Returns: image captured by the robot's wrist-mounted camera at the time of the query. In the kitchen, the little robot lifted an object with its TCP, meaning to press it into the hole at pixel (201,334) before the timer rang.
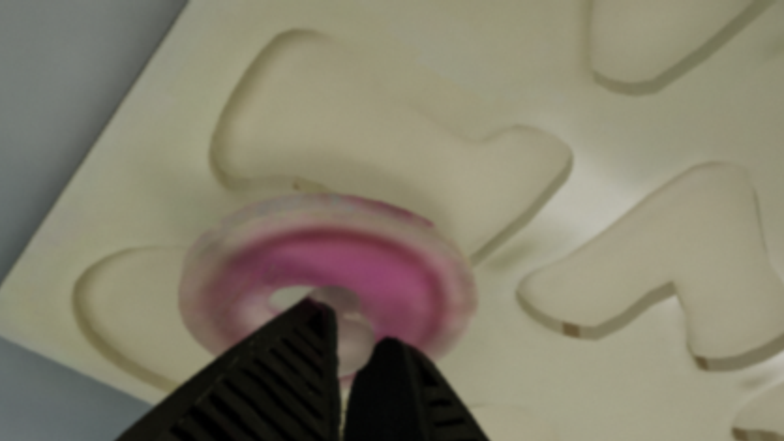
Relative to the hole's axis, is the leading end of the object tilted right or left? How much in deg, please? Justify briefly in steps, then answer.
Leading end at (328, 296)
10 mm back along its center line: (334, 351)
If it were straight, that would be at (321, 349)
The difference has a component of 12.6 px right
At about 7.09 px/mm, that's 12.6 / 7.09 = 1.8 mm
Its back end leans asin(1.8 / 10) = 10° that way, so its leading end points left
Answer: 10° left
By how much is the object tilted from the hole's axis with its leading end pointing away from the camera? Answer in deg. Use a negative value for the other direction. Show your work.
Leading end at (328, 296)
10 mm back along its center line: (334, 351)
If it were straight, that would be at (321, 349)
The difference has a component of 0.1 px away from the camera
At about 4.48 px/mm, that's 0.1 / 4.48 = 0.0 mm
Its back end leans asin(0.0 / 10) = 0° that way
Answer: 0
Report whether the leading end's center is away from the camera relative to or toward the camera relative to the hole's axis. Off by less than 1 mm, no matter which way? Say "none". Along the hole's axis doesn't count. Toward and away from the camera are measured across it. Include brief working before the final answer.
Leading end at (328, 296), hole at (201, 334)
Gap along the axis ≈ 8.4 mm
Pushed straight in, it lands at (333, 257)
Its miss has a component of 101.1 px toward the camera
Scale that way ≈ 4.0 px/mm
Offset = 101.1 / 4.0 = 25.3 mm
Answer: Toward
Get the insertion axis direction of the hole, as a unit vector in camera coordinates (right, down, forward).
[0.08, -0.72, 0.69]
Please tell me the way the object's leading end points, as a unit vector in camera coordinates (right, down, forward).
[-0.09, -0.74, 0.66]
